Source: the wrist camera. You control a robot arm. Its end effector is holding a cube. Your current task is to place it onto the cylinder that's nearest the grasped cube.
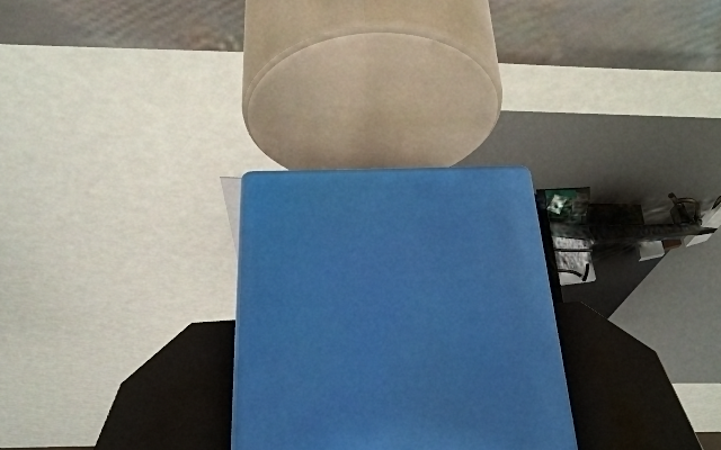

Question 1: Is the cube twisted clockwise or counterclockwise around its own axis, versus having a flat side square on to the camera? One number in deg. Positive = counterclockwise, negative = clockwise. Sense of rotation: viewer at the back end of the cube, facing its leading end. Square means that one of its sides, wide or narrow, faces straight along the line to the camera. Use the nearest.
-4
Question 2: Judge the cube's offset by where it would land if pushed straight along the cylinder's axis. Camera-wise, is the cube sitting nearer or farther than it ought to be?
farther
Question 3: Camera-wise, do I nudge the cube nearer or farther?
nearer
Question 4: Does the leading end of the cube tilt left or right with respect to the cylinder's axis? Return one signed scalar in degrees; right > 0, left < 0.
0
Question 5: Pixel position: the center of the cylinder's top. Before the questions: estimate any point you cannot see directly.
[372, 120]
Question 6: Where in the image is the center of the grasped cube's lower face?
[379, 239]
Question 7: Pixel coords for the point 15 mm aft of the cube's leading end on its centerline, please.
[388, 372]
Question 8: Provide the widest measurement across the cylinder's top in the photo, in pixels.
263
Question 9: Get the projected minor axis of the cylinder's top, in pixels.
159
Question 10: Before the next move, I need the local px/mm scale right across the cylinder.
8.8
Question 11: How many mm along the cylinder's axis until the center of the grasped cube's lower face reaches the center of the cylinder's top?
14.5 mm
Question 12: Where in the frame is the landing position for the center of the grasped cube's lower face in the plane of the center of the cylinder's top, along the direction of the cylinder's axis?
[373, 129]
